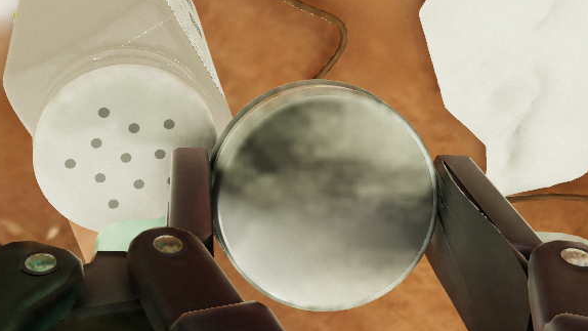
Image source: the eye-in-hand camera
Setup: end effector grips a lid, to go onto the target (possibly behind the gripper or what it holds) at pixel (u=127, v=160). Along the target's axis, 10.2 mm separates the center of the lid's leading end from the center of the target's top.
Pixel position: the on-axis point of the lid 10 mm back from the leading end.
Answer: (324, 200)

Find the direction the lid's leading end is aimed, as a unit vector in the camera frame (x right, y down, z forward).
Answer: [0.02, -0.08, 1.00]

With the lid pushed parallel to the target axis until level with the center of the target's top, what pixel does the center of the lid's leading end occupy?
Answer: (302, 163)

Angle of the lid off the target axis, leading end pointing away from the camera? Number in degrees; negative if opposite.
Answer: 23

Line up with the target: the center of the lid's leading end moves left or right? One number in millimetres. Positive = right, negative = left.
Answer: -35

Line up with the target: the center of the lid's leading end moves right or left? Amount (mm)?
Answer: 35 mm left

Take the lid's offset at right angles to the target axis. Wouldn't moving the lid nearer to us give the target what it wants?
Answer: Yes

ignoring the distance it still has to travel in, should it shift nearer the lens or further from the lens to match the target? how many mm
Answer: nearer the lens, 13 mm
